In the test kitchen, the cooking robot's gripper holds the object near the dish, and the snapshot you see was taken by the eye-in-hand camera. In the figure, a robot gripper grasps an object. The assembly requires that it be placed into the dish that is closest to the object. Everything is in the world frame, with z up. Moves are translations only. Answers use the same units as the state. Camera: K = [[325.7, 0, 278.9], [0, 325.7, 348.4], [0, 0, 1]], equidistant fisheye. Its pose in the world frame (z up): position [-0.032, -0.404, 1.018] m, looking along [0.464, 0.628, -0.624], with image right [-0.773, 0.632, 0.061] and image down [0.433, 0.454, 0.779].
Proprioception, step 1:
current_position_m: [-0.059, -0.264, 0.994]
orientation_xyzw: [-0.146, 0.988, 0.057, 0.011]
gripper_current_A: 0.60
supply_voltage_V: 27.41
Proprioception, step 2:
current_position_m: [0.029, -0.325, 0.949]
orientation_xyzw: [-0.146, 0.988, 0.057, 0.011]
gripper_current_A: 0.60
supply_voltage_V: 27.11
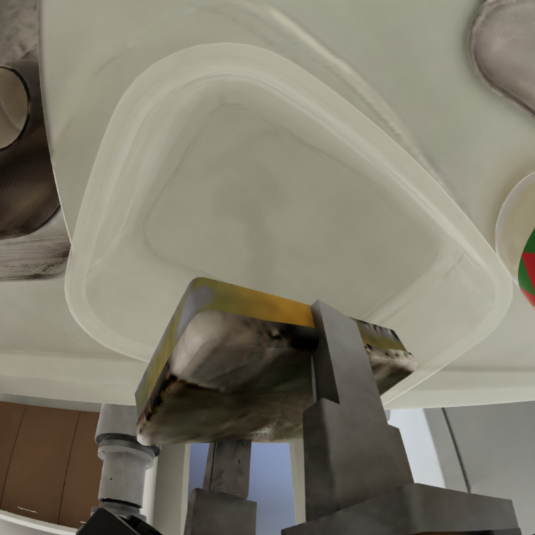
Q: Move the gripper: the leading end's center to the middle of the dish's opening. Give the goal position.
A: [0.009, -0.323, 0.935]

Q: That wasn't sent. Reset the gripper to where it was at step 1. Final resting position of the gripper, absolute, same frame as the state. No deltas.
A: [-0.059, -0.264, 0.994]
